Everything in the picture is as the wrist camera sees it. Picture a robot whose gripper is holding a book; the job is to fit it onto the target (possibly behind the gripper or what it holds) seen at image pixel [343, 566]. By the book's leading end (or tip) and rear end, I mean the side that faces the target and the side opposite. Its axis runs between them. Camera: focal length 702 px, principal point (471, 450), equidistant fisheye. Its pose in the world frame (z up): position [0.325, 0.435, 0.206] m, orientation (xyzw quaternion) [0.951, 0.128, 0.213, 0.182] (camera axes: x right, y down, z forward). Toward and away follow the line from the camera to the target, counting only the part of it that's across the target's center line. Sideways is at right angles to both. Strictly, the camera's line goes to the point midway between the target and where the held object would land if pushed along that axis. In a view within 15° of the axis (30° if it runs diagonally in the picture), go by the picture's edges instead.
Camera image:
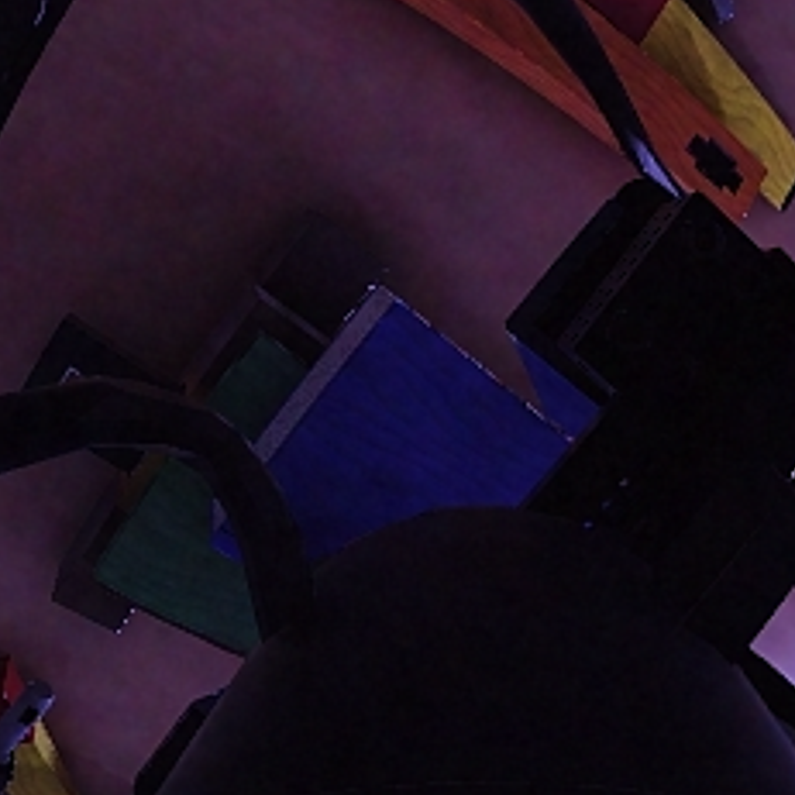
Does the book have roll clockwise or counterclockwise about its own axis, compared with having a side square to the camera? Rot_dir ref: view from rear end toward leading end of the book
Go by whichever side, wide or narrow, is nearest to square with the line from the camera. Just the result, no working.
Counterclockwise
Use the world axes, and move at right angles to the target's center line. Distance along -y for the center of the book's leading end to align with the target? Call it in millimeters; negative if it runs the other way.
27.9
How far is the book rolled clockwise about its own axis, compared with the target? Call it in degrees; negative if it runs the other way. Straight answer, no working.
-0.5
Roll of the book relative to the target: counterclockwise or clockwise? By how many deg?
Counterclockwise, 0.5 degrees
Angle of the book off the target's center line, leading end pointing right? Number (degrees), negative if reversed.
2.2
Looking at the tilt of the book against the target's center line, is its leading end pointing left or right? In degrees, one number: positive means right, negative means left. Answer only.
2.2
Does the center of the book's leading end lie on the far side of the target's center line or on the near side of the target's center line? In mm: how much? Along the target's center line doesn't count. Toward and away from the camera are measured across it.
Near side, 8.3 mm
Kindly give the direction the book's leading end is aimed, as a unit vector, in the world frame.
[0.04, 0.01, -1.00]
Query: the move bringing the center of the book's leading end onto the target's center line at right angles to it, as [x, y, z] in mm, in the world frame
[-19.6, -27.9, 0.0]
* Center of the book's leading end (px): (454, 508)
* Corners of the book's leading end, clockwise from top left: (378, 282), (651, 508), (509, 664), (208, 503)
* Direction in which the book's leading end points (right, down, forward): [-0.32, -0.41, 0.86]
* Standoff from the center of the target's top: 12.3 mm
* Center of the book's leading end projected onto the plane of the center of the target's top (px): (439, 486)
